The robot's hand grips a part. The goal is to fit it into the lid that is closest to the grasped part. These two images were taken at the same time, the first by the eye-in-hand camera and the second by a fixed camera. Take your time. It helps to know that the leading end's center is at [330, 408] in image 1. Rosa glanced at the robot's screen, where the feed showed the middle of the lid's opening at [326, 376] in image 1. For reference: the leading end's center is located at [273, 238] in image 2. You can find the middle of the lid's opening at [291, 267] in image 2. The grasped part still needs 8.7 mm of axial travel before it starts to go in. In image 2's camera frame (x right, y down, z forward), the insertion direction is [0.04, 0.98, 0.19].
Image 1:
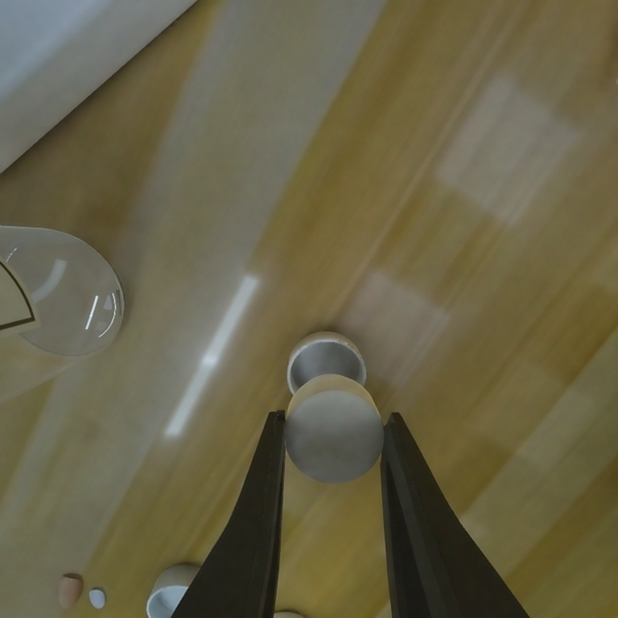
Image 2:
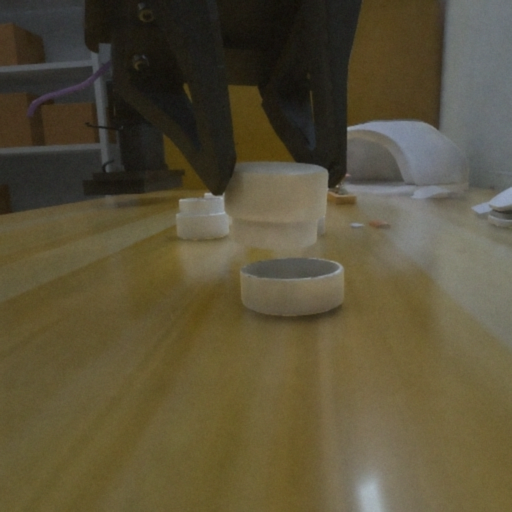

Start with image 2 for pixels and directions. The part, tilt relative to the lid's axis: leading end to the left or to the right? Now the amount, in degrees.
Left, 4°

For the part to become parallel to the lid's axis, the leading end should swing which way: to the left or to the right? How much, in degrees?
Right, 4°

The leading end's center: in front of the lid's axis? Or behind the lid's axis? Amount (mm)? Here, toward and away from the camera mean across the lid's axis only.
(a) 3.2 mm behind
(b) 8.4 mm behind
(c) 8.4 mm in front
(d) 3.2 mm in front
b

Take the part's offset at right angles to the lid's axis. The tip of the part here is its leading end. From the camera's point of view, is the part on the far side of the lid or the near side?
The far side

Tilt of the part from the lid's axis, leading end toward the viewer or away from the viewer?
Away

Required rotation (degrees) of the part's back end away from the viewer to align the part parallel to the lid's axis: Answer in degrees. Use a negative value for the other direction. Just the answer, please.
6
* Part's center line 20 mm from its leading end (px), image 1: [333, 432]
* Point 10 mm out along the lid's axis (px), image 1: [328, 387]
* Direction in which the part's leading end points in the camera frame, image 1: [0.01, -0.12, 0.99]
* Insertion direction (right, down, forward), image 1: [-0.01, -0.24, 0.97]
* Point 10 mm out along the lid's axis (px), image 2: [290, 237]
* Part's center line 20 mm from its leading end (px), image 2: [275, 179]
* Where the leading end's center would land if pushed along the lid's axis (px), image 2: [274, 262]
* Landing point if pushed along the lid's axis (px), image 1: [329, 397]
